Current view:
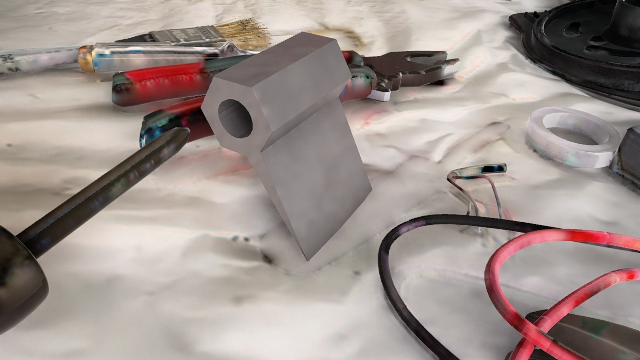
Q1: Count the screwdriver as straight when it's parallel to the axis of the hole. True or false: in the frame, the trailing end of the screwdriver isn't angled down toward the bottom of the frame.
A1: False
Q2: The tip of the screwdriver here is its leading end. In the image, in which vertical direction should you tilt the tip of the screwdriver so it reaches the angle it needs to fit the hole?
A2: Down
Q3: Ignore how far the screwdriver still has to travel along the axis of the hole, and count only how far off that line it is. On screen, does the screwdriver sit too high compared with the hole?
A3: Yes
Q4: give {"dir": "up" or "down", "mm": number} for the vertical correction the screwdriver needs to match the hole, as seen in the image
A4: {"dir": "down", "mm": 3.8}
